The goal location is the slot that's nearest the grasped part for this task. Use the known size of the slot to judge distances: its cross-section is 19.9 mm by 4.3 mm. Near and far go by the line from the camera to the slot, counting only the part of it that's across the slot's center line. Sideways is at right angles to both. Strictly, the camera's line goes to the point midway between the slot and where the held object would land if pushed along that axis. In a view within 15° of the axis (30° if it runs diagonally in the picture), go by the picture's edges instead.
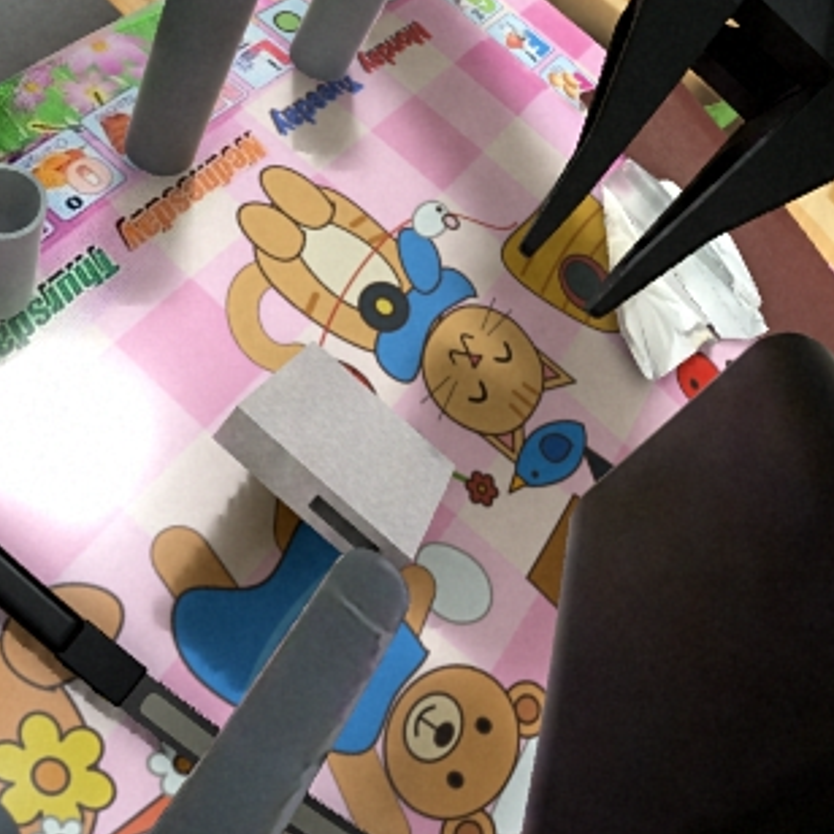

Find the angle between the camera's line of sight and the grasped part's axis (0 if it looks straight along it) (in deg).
48

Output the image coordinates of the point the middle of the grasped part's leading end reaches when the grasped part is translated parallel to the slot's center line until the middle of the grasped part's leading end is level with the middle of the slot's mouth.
(389, 558)

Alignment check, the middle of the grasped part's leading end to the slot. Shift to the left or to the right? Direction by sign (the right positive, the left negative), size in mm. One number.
-12

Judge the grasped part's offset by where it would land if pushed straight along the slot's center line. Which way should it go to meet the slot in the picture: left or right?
Left

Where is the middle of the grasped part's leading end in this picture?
(386, 564)

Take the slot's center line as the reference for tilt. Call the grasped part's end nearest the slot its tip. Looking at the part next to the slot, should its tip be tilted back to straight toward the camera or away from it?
Its tip should be tilted back away from the camera.

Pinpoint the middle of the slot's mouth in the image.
(345, 529)

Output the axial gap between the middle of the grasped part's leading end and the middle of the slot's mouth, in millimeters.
3

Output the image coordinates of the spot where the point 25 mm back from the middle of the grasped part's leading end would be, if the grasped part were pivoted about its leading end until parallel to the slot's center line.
(353, 626)

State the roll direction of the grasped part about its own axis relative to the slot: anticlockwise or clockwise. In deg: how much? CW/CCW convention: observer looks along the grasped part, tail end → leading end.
2° clockwise

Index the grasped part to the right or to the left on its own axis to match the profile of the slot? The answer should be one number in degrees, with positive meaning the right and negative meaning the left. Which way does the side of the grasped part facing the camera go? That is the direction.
-2

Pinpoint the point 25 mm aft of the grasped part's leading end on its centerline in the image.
(338, 642)

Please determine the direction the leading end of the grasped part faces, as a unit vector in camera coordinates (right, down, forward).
[0.42, -0.47, 0.78]

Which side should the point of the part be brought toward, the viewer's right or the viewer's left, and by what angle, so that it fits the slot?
The viewer's left, 2°

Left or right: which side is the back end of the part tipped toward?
Left
